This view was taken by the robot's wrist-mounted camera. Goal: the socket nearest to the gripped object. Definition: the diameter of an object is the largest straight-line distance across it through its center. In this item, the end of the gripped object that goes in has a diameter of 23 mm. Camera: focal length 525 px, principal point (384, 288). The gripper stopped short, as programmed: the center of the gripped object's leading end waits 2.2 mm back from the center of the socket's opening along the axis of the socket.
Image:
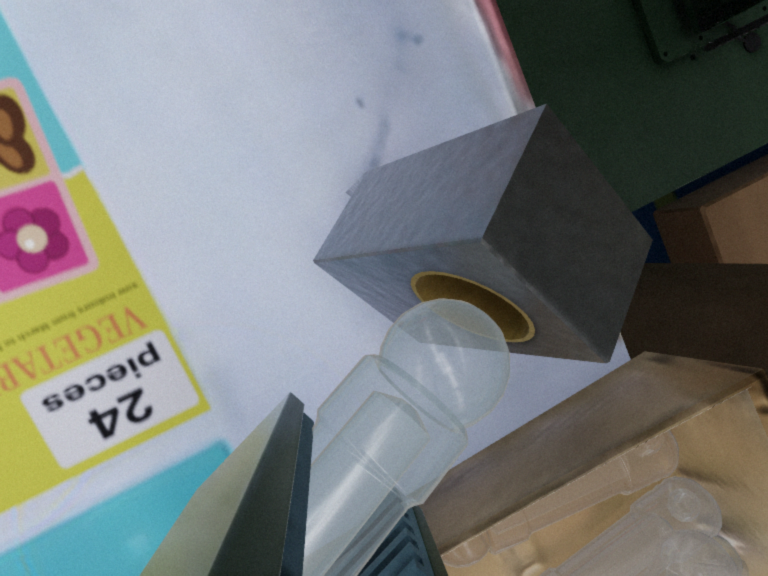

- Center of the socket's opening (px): (470, 308)
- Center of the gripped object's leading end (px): (482, 316)
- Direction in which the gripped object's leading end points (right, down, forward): [0.65, -0.72, 0.25]
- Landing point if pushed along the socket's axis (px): (487, 305)
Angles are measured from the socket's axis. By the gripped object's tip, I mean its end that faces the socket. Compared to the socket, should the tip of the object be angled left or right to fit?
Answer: Left.
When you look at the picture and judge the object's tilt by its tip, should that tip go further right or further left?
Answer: The tip should go further left.
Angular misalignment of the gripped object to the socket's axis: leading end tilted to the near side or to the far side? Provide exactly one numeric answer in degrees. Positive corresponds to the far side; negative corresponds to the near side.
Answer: -1
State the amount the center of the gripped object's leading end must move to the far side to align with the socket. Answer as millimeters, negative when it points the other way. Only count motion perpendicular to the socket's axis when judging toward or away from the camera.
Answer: 5.0
